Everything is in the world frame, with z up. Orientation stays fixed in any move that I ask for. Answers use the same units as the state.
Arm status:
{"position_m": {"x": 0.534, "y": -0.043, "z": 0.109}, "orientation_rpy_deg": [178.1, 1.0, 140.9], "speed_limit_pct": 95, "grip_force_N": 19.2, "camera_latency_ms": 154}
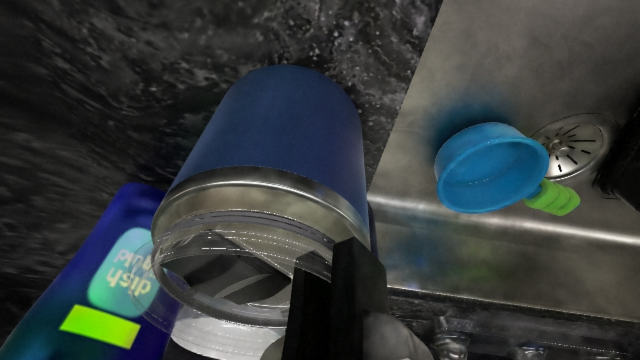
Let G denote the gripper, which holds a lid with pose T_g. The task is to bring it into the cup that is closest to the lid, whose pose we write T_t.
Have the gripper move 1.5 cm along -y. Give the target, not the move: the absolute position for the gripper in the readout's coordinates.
{"x": 0.534, "y": -0.058, "z": 0.109}
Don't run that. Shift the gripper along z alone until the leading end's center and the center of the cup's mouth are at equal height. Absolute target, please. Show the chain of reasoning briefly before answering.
Now at {"x": 0.534, "y": -0.043, "z": 0.109}
Move by {"x": 0.000, "y": 0.000, "z": -0.003}
x: 0.534 + 0.000 = 0.534
y: -0.043 + 0.000 = -0.043
z: 0.109 - 0.003 = 0.106
Answer: {"x": 0.534, "y": -0.043, "z": 0.106}
